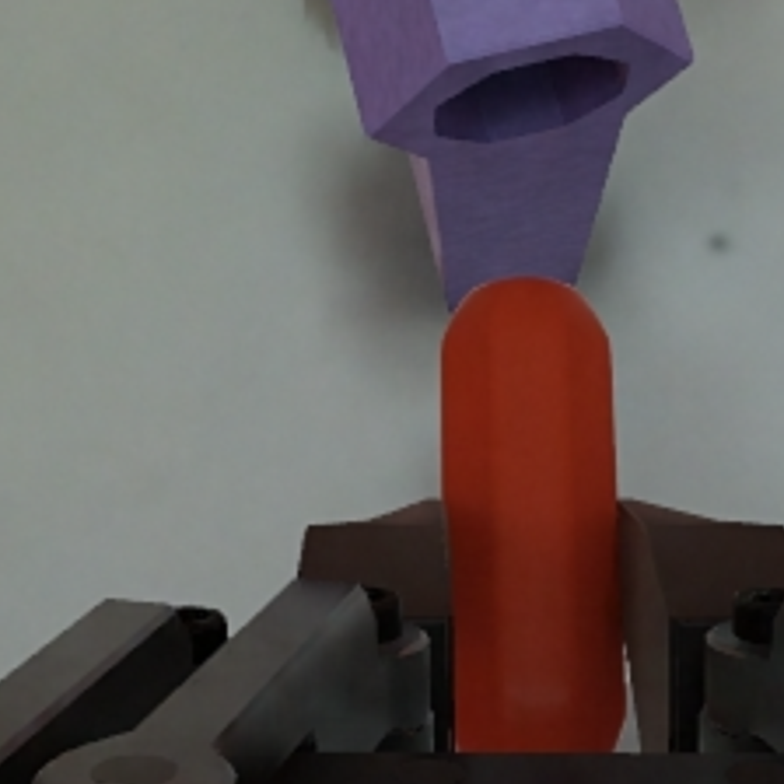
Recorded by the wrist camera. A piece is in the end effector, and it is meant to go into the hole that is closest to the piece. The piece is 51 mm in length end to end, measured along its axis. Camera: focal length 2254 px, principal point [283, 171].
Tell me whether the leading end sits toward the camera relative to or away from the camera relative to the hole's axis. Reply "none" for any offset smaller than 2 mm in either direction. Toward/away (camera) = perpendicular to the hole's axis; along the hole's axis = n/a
away

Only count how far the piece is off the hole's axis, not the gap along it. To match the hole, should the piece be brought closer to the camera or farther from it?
Closer

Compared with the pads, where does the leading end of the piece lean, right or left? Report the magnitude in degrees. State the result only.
0 deg

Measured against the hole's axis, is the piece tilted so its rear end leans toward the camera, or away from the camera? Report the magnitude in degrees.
toward, 8 deg

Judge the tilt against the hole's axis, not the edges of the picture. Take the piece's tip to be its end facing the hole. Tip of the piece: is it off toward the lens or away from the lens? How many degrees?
Away from the lens, 8°

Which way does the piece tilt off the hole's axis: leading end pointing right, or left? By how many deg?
right, 12 deg

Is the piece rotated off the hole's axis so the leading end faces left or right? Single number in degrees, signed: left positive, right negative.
-12

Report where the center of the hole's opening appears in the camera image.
[530, 100]

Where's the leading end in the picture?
[523, 298]

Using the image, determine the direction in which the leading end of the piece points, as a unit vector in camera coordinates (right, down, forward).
[0.02, -0.90, 0.44]

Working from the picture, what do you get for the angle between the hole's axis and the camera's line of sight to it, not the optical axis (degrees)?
70 deg

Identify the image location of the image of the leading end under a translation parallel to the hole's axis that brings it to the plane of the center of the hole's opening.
[484, 154]

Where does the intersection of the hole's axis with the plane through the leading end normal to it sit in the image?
[572, 250]
